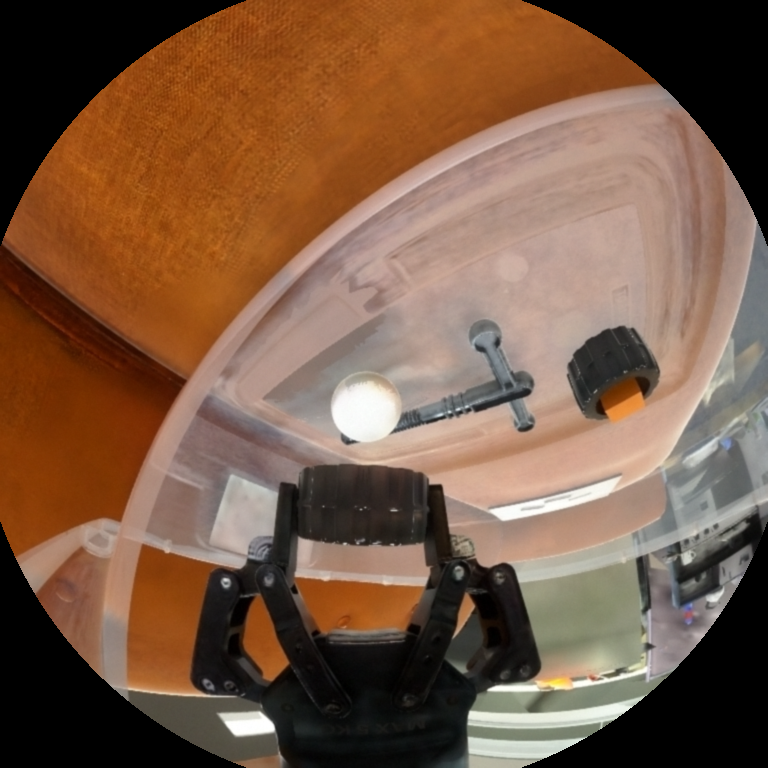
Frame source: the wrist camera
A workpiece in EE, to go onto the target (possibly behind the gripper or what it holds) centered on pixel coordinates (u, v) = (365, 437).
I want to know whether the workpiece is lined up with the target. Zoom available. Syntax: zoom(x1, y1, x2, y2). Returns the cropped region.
zoom(300, 370, 510, 580)
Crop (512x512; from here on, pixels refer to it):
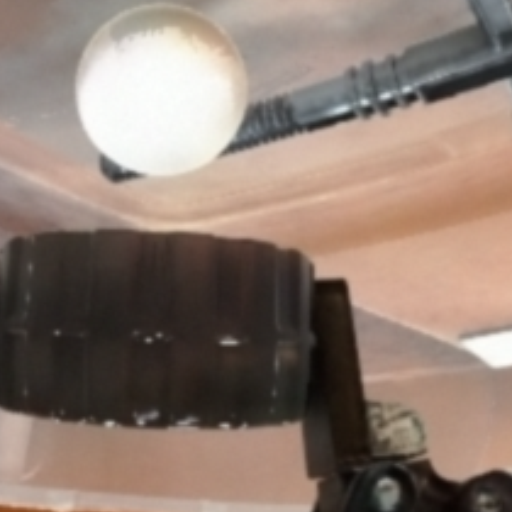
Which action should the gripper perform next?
Swing the workpiece's rear end 9 degrees nearer to the camera, pivoting on its leading end. Move the workpiece 6 mm nearer to the camera. Then guide it straight on.
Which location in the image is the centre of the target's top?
[159, 165]
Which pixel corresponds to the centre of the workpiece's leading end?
[156, 260]
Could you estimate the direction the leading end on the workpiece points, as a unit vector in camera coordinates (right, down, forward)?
[0.02, -0.87, 0.49]
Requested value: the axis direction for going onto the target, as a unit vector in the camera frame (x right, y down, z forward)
[0.00, -0.79, 0.61]
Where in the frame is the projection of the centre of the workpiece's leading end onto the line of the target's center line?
[156, 250]
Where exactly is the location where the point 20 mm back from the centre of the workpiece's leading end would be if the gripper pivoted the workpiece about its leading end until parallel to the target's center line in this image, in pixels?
[153, 359]
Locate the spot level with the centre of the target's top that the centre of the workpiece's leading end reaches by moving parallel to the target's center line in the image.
[158, 178]
